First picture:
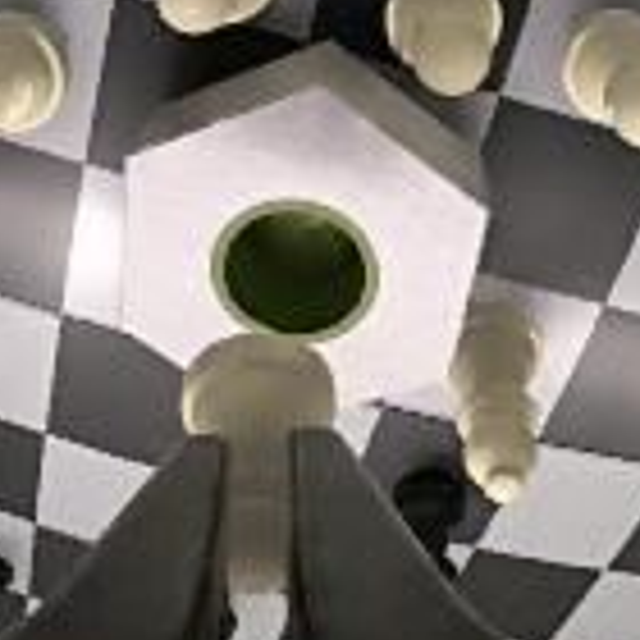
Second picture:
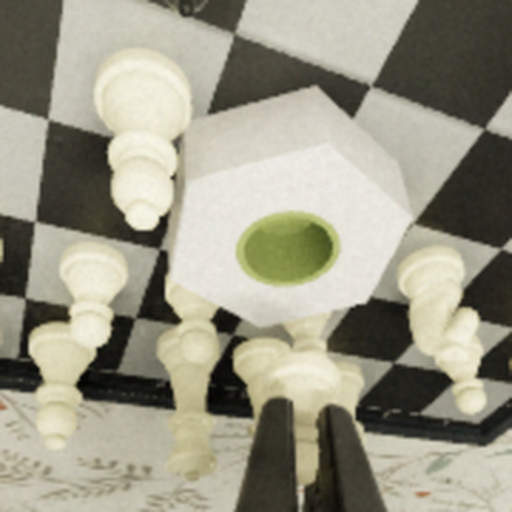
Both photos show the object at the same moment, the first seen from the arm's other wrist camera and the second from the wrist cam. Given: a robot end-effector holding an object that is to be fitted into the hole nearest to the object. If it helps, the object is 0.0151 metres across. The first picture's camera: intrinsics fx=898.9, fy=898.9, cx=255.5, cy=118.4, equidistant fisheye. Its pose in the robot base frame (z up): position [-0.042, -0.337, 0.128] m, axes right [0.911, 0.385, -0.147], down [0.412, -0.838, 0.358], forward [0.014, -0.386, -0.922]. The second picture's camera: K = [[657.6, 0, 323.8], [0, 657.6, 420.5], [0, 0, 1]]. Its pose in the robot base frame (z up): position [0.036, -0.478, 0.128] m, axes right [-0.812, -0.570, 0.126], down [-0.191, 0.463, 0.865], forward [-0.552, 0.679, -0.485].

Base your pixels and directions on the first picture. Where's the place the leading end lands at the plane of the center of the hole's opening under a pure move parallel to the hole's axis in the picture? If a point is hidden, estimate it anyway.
(292, 247)
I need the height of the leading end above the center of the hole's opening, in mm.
29 mm
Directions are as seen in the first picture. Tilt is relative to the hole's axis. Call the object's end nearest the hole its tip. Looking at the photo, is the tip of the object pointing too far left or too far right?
It's pointing too far left.
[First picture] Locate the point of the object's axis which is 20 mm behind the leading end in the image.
(257, 549)
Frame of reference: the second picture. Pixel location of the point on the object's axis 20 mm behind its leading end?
(301, 463)
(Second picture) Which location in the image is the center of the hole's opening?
(288, 251)
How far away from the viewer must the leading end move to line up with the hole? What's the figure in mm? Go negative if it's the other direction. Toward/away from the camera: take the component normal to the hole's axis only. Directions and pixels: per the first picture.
+4
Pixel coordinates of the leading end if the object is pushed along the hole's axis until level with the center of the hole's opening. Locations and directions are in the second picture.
(287, 265)
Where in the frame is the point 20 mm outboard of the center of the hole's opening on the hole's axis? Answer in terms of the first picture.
(273, 367)
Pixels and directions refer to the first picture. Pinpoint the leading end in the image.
(259, 386)
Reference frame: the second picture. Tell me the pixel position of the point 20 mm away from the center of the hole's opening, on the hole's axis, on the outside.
(298, 327)
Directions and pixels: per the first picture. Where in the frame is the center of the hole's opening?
(294, 275)
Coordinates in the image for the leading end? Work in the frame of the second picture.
(301, 377)
